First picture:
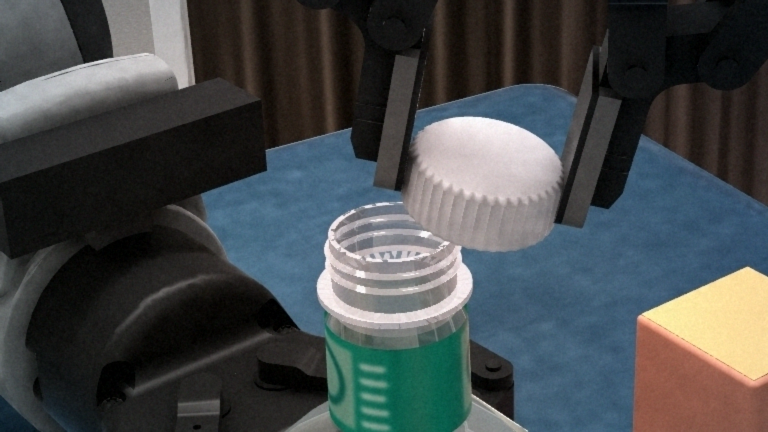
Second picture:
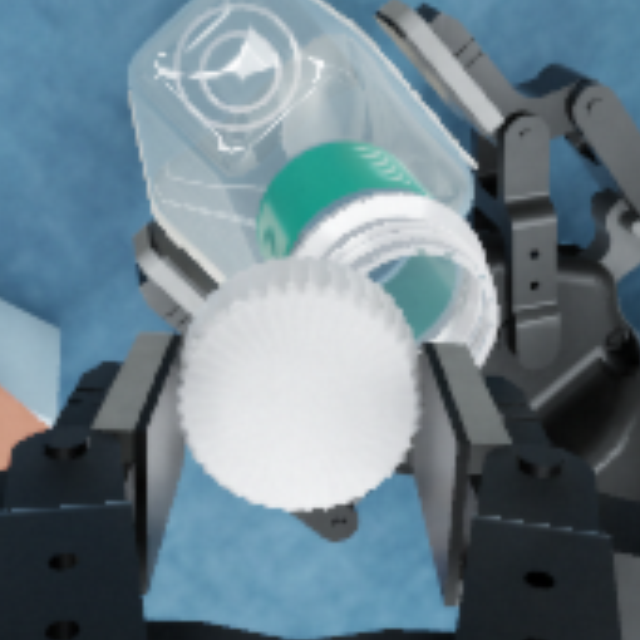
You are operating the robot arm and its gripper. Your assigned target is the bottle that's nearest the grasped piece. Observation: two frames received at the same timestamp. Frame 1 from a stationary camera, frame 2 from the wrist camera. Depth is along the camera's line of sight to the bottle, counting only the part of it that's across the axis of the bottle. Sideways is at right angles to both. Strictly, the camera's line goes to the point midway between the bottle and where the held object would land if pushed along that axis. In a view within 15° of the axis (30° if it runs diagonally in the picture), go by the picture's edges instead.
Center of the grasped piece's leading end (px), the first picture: (477, 205)
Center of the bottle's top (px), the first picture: (392, 230)
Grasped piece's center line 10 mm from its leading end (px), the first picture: (486, 170)
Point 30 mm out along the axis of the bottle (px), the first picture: (386, 114)
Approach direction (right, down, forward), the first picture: [0.04, 0.88, 0.46]
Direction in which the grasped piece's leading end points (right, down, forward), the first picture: [-0.16, 0.81, 0.56]
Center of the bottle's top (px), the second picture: (411, 329)
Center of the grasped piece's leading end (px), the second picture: (299, 365)
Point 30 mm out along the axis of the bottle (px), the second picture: (477, 428)
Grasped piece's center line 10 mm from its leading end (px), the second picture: (299, 392)
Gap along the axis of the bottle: 6.0 mm
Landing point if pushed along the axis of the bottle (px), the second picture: (292, 347)
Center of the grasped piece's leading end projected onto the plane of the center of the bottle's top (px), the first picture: (478, 228)
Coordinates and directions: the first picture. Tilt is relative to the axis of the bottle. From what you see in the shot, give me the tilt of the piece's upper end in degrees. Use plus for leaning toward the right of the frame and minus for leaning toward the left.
12°
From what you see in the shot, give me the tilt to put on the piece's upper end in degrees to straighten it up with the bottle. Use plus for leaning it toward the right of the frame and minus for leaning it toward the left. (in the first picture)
-12°
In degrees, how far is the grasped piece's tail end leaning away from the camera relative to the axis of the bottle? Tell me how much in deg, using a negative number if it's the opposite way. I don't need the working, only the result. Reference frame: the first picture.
-7
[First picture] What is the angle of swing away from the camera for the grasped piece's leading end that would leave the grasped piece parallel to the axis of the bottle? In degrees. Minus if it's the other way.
-7
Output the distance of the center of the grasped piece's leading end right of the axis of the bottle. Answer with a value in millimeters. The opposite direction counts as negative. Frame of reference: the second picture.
-18.7
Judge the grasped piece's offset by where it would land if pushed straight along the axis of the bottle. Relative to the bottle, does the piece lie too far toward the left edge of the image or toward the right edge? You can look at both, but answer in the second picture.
It lies too far toward the left edge.
